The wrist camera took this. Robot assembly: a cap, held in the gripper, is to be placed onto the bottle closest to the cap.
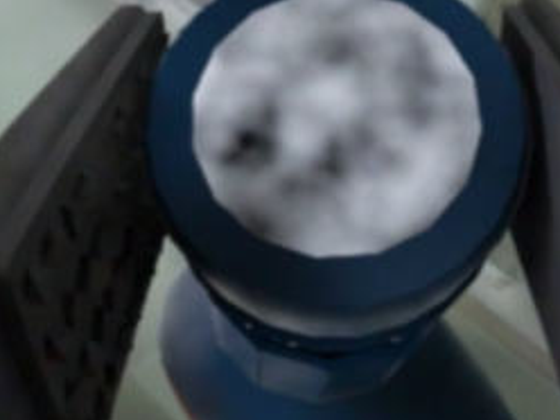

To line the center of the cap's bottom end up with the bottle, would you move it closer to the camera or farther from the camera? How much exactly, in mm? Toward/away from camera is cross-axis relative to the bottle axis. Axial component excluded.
closer, 3.2 mm
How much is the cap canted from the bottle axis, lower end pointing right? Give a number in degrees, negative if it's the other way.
3
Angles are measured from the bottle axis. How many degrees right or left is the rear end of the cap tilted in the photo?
3° left.
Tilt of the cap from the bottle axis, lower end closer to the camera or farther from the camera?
farther
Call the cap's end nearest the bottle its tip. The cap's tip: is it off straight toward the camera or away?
Away, by 13°.
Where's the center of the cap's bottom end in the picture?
(336, 188)
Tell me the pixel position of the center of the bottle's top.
(329, 242)
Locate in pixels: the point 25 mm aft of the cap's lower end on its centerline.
(336, 113)
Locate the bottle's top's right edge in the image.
(457, 264)
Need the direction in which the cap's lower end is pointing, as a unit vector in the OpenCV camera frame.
[0.02, 0.46, 0.89]
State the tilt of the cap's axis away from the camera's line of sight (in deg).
17 degrees
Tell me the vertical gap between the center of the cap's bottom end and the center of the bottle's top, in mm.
9.7 mm
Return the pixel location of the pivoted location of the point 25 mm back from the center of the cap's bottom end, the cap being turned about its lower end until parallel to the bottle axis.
(358, 65)
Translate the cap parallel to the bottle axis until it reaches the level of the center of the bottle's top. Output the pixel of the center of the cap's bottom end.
(330, 221)
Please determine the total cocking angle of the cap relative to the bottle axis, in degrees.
14 degrees
